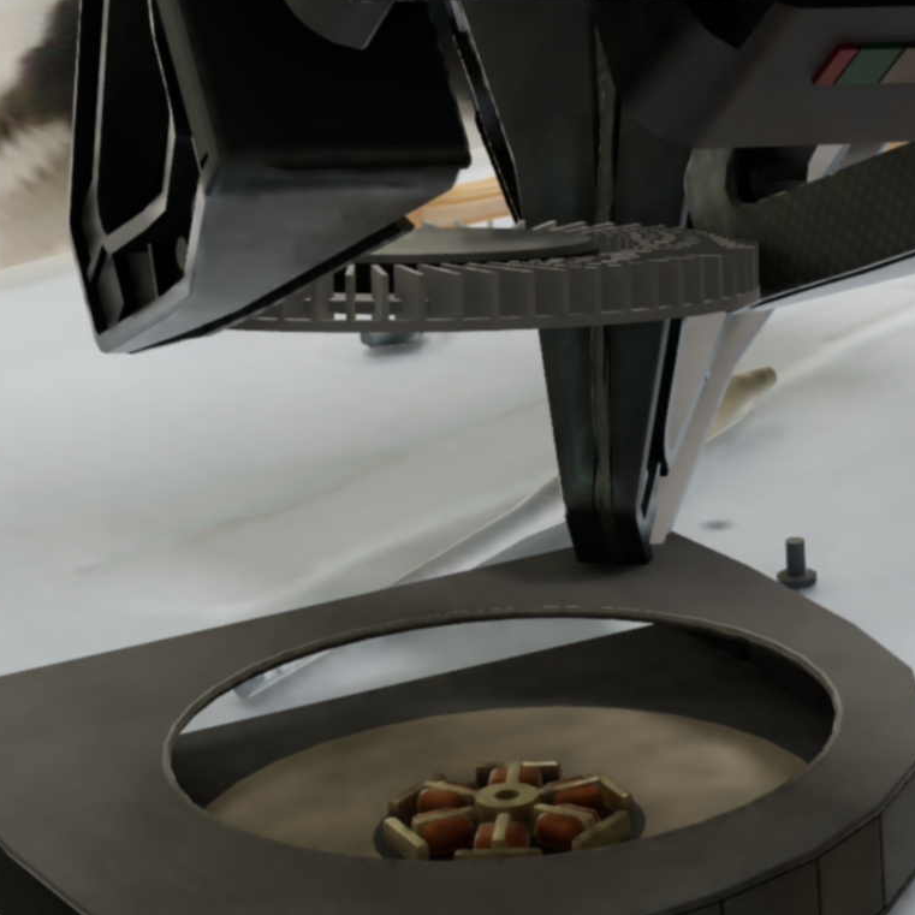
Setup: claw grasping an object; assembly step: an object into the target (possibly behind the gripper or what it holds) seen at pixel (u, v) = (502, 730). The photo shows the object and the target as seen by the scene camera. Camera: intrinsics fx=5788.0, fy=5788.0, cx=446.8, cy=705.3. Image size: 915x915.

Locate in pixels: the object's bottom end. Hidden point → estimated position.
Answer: [424, 300]

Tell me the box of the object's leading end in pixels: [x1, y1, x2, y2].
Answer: [90, 271, 760, 332]

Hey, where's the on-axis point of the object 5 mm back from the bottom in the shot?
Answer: [423, 243]

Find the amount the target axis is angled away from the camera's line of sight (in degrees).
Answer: 68°

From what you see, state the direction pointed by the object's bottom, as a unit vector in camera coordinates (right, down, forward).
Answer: [0.01, 0.99, 0.16]

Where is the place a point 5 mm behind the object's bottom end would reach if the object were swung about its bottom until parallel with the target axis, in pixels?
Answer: [420, 246]

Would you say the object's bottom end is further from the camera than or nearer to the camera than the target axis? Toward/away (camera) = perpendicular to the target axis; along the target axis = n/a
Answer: Further

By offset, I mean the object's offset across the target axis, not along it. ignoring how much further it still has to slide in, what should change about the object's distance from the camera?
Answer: make it closer

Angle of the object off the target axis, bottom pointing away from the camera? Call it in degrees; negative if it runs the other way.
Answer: -13

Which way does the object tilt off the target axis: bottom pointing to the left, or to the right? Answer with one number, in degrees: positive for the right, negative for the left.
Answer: -4

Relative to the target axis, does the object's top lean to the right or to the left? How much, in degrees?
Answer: Right, 4°
